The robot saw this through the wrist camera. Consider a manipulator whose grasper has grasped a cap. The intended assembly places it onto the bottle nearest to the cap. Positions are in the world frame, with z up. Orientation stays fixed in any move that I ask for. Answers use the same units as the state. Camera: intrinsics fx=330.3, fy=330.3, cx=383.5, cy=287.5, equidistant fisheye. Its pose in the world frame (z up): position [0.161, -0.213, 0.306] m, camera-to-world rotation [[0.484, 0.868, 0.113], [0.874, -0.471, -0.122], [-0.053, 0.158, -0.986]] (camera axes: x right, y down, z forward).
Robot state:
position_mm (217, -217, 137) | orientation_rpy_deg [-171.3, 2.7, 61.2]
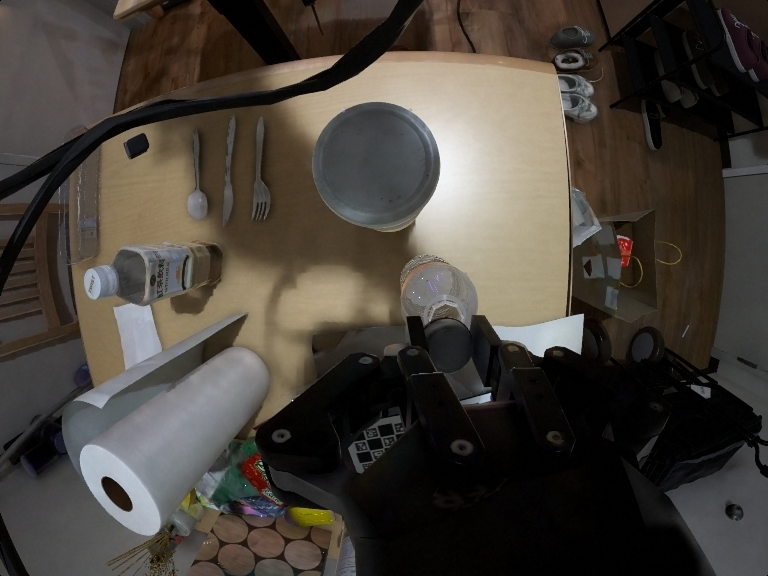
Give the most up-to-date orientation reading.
[-171.3, 2.7, 61.2]
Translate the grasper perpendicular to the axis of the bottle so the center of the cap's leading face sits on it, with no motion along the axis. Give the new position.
(222, -210, 137)
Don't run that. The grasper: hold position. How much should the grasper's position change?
(0, 0, 0)
